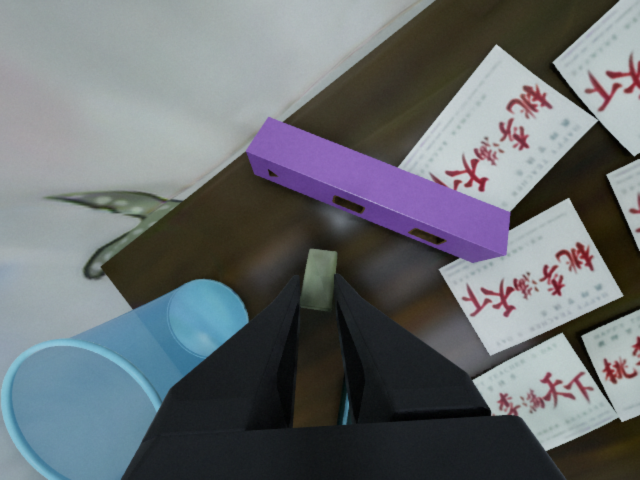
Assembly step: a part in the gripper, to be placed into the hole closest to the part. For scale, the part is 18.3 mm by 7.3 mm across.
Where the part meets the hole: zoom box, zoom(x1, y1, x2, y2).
zoom(270, 150, 440, 320)
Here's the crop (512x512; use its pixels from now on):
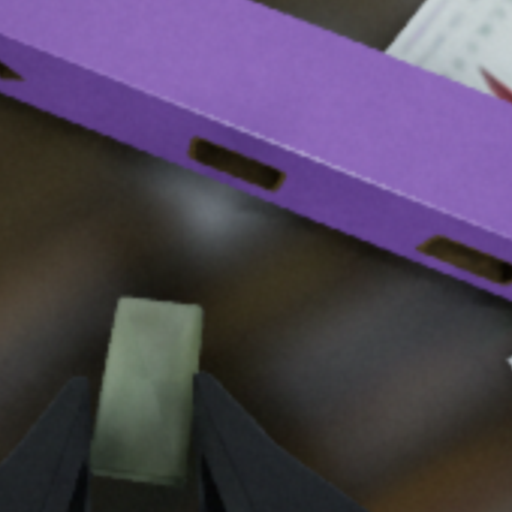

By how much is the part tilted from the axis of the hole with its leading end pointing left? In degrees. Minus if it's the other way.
+13

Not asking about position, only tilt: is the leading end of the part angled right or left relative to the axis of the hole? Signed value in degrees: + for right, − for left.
-13

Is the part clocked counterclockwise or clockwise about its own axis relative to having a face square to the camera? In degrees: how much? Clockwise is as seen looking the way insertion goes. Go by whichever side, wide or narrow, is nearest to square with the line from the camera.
3° counterclockwise

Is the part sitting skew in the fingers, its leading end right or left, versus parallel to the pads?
right

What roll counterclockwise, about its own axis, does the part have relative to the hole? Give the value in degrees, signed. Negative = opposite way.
+9

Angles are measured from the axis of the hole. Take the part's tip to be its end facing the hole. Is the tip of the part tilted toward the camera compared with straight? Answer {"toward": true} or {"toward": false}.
{"toward": false}

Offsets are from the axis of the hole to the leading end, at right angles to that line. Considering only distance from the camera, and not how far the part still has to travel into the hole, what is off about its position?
It is too far from the camera

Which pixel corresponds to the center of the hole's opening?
(235, 165)

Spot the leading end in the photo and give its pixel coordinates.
(161, 306)

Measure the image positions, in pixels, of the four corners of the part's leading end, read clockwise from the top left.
(118, 293), (204, 304), (202, 319), (120, 309)

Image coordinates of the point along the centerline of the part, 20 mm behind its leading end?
(148, 395)

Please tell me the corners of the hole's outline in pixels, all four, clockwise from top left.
(197, 137), (283, 172), (271, 190), (191, 158)

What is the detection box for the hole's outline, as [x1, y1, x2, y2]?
[191, 137, 283, 190]

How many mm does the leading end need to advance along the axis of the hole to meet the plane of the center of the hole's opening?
36.6 mm

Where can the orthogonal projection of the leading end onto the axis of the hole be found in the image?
(178, 308)

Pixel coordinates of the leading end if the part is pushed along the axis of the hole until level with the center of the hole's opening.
(218, 167)
